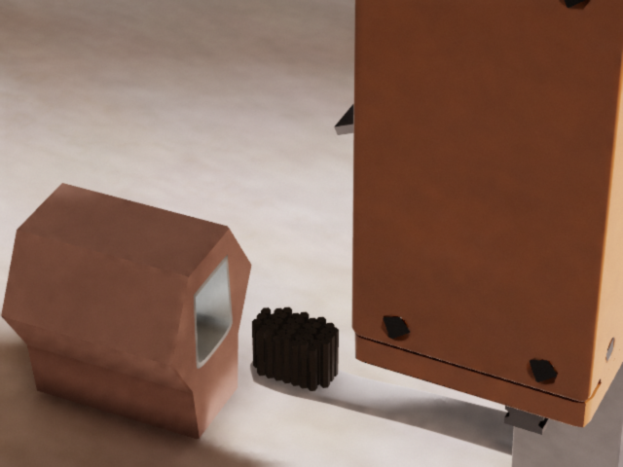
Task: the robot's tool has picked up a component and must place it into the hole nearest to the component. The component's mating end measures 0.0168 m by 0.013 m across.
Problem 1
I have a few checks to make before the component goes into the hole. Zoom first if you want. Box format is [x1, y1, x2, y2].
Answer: [150, 87, 530, 467]
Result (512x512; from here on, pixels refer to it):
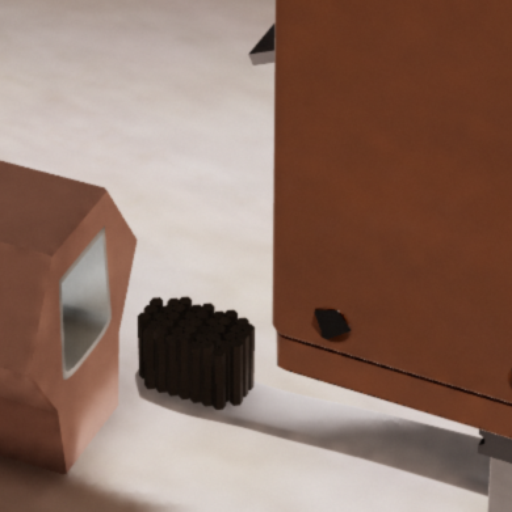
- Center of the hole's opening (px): x=85, y=305
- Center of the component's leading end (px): x=139, y=342
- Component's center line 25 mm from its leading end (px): x=269, y=380
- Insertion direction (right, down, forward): [-0.91, -0.24, 0.35]
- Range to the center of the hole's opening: 49.5 cm
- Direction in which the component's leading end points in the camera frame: [-0.90, -0.25, 0.35]
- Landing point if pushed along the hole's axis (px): x=77, y=325
